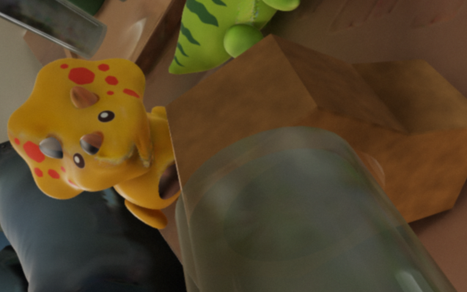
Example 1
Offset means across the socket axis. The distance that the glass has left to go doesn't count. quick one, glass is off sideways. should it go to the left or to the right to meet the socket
to the right
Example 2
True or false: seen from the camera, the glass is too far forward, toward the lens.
True
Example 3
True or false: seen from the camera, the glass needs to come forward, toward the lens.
False
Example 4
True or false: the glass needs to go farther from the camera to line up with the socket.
True
